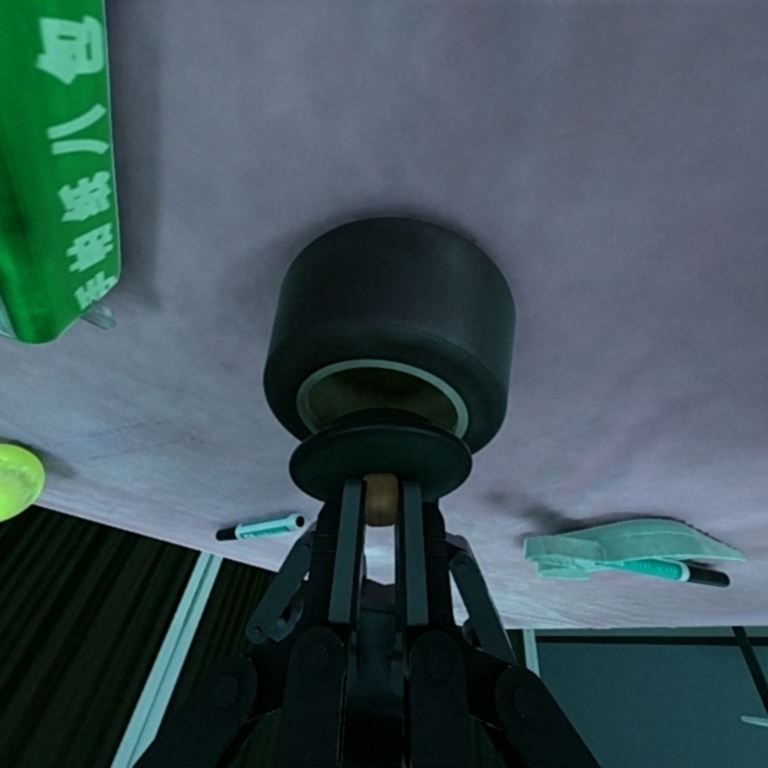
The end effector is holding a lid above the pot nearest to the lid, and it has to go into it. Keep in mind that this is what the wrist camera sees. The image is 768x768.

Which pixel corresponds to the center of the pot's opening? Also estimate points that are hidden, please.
x=380, y=419
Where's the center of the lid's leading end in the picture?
x=380, y=441
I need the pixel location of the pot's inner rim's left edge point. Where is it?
x=305, y=408
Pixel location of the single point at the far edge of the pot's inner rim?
x=375, y=455
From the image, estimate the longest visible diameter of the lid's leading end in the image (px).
118 px
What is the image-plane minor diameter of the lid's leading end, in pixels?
62 px
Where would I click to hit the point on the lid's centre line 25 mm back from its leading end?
x=382, y=510
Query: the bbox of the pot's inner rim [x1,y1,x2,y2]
[305, 367, 458, 457]
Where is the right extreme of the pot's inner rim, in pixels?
x=456, y=430
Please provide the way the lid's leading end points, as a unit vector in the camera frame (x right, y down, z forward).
[-0.03, -0.77, 0.64]
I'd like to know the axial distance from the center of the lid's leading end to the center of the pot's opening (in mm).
5.5 mm
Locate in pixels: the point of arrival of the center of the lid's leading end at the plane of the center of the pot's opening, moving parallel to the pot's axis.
x=382, y=428
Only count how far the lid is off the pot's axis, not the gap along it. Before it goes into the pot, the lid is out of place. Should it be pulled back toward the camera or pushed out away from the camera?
Pulled back
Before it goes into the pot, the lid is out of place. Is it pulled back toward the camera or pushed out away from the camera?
Pushed out
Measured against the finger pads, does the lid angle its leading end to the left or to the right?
left
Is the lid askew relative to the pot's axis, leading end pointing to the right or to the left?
left
